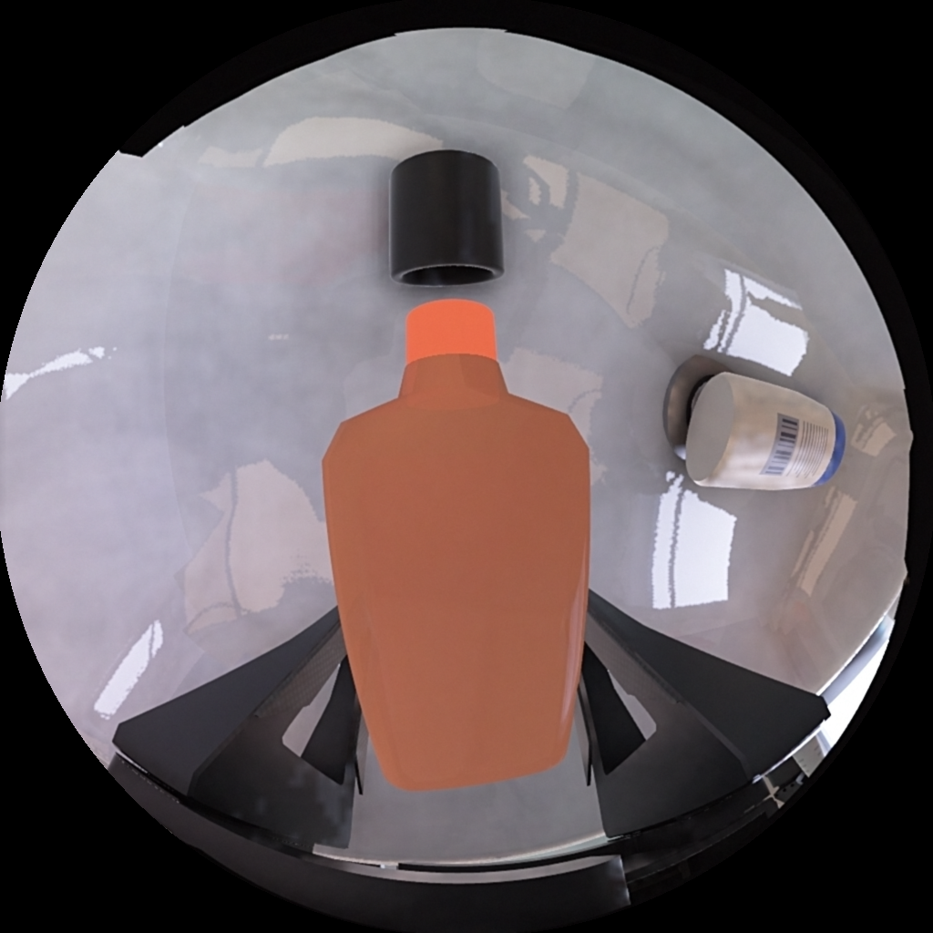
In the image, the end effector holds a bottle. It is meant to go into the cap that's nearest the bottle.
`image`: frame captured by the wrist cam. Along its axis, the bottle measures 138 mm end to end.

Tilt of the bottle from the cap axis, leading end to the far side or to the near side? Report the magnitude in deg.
far side, 20 deg
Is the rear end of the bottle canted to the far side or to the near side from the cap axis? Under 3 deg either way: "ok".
near side
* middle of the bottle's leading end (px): (450, 318)
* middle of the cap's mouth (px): (447, 276)
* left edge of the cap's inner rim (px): (401, 280)
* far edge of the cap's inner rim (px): (447, 285)
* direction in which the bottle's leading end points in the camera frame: [-0.05, -1.00, -0.02]
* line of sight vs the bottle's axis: 65 deg
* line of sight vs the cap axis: 78 deg
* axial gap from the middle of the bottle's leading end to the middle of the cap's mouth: 1.22 cm
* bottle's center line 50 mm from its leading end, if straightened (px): (457, 492)
